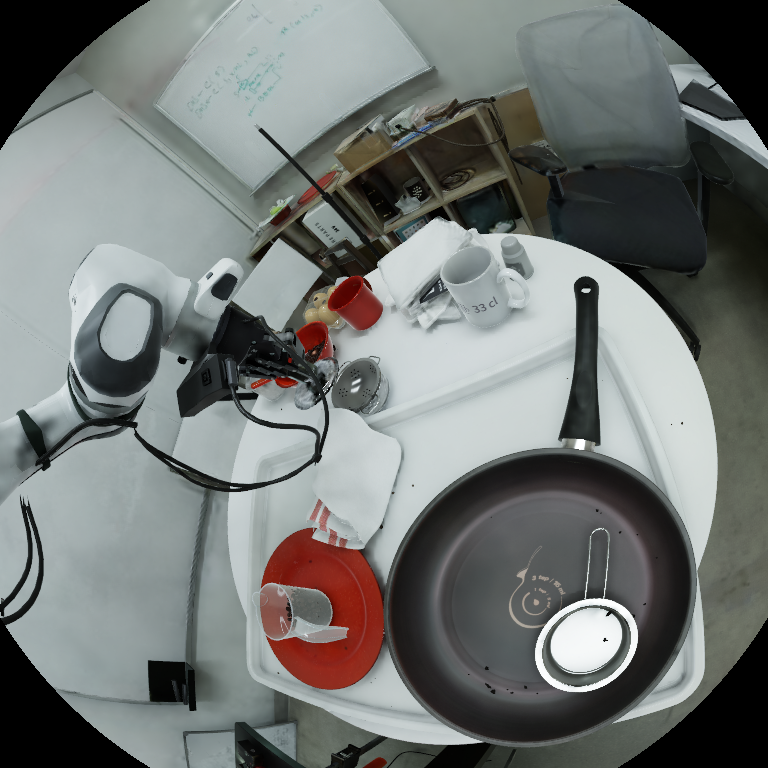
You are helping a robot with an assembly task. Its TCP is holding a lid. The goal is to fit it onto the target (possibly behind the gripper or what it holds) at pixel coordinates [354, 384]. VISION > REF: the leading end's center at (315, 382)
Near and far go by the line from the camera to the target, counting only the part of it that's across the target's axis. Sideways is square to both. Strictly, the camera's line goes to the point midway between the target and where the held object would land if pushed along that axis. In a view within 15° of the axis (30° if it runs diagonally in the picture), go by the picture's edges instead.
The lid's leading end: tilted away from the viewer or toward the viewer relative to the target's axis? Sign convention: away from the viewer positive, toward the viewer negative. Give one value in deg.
-6
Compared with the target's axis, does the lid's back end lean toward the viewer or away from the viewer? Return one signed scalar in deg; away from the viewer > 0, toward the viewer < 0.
+6
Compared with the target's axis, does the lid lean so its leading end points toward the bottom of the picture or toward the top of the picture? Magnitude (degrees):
3 degrees down
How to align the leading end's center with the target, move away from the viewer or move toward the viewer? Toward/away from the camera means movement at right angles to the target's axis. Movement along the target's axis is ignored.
toward
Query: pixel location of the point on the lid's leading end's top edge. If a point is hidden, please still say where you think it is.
(335, 358)
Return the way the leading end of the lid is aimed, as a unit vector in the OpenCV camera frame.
[0.59, 0.54, 0.61]
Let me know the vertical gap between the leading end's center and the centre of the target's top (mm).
53.1
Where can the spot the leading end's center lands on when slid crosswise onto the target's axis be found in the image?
(332, 367)
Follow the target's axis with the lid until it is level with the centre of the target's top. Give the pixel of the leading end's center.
(338, 397)
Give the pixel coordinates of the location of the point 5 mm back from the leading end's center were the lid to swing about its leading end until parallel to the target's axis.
(313, 381)
